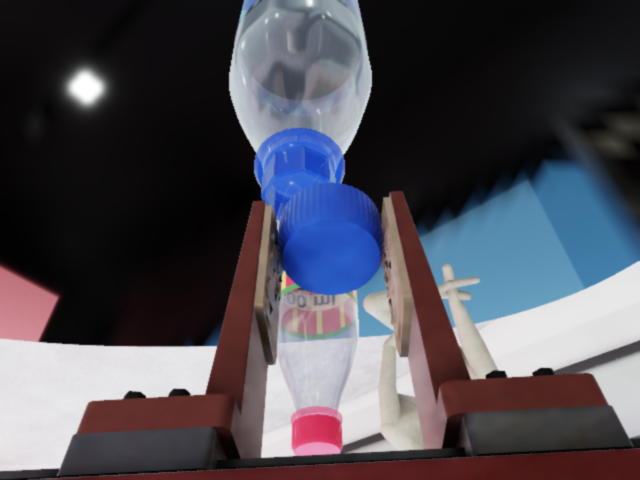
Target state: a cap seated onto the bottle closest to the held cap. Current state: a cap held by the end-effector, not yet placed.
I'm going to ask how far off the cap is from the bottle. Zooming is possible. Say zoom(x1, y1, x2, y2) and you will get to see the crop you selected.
zoom(230, 100, 460, 330)
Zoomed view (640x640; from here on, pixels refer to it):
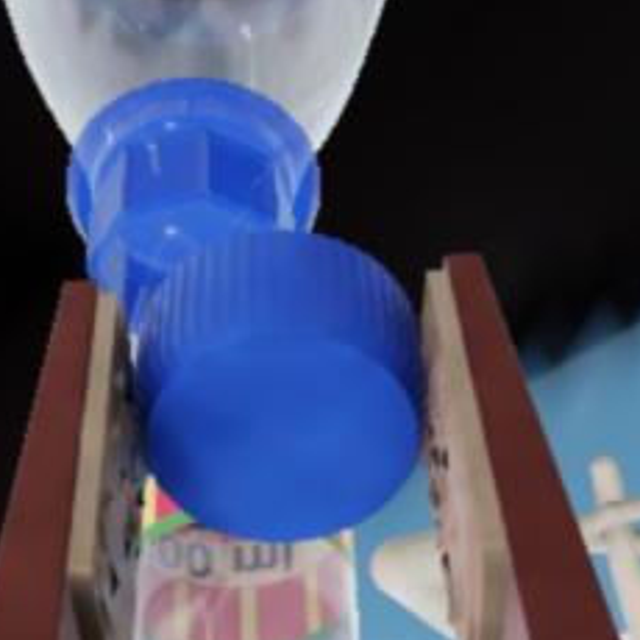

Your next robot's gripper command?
Tilt the cap's rear end 6.7° away from the camera, pivoting on its leading end. Shift the cap 9 mm left and 2 mm away from the camera. Then push it straight on.
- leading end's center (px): [278, 349]
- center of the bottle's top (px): [192, 275]
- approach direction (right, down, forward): [-0.02, -0.70, 0.71]
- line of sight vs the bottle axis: 39.7°
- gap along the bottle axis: 15 mm
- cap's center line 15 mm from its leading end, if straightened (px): [283, 450]
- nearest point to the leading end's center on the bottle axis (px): [191, 365]
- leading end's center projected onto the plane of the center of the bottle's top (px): [273, 259]
